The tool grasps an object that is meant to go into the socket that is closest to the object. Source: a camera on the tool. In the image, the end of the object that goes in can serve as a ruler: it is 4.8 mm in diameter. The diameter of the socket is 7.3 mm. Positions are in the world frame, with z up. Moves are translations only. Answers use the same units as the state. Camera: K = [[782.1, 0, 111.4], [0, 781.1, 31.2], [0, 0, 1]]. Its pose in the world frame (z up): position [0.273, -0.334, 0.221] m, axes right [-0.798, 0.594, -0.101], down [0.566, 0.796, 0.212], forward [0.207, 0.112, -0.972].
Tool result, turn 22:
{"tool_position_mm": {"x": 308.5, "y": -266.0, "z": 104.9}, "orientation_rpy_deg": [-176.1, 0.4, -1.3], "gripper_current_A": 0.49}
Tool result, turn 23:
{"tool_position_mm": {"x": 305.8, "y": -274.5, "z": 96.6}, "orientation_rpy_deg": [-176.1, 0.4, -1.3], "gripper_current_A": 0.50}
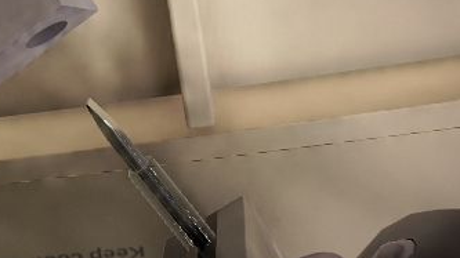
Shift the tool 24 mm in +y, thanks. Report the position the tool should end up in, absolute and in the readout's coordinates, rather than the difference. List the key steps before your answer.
Now at {"x": 305.8, "y": -274.5, "z": 96.6}
Move by {"x": 0.0, "y": 24.0, "z": 0.0}
x: 305.8 + 0.0 = 305.8
y: -274.5 + 24.0 = -250.5
z: 96.6 + 0.0 = 96.6
Answer: {"x": 305.8, "y": -250.5, "z": 96.6}

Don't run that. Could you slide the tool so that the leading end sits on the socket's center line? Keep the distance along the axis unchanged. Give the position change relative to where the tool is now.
{"x": 0.0, "y": 0.0, "z": 0.0}

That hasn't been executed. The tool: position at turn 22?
{"x": 308.5, "y": -266.0, "z": 104.9}
